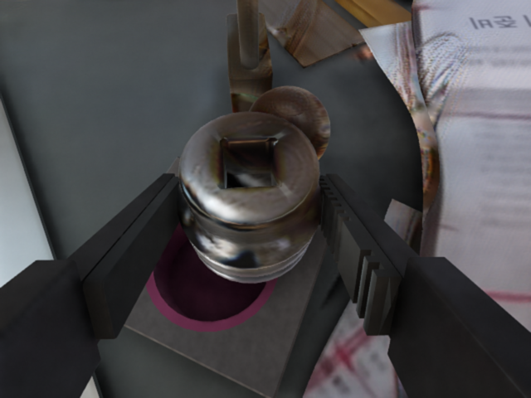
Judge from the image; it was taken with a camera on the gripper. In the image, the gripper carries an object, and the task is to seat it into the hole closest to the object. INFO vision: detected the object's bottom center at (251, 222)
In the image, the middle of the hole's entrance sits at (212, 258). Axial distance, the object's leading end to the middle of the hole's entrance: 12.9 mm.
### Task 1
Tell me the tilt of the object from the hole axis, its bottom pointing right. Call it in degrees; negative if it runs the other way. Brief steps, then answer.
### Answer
Bottom at (251, 222)
30 mm back along its center line: (250, 179)
If it were straight, that would be at (248, 179)
The difference has a component of 1.6 px right
At about 3.72 px/mm, that's 1.6 / 3.72 = 0.4 mm
Its tail end leans asin(0.4 / 30) = 1° that way, so its bottom points left
=> -1
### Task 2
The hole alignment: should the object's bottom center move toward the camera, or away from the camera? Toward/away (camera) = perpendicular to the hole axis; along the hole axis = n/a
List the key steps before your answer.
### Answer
Bottom at (251, 222), hole at (212, 258)
Gap along the axis ≈ 12.9 mm
Pushed straight in, it lands at (252, 235)
Its miss has a component of 12.3 px away from the camera
Scale that way ≈ 2.47 px/mm
Offset = 12.3 / 2.47 = 5.0 mm
=> Toward
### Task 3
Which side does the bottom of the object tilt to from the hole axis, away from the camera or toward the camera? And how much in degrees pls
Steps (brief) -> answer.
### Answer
Bottom at (251, 222)
30 mm back along its center line: (250, 179)
If it were straight, that would be at (248, 179)
The difference has a component of 0.5 px away from the camera
At about 3.25 px/mm, that's 0.5 / 3.25 = 0.2 mm
Its tail end leans asin(0.2 / 30) = 0° that way
=> 0°
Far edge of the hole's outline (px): (201, 207)
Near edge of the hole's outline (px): (226, 318)
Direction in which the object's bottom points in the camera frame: [-0.03, 0.46, 0.89]
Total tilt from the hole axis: 1°
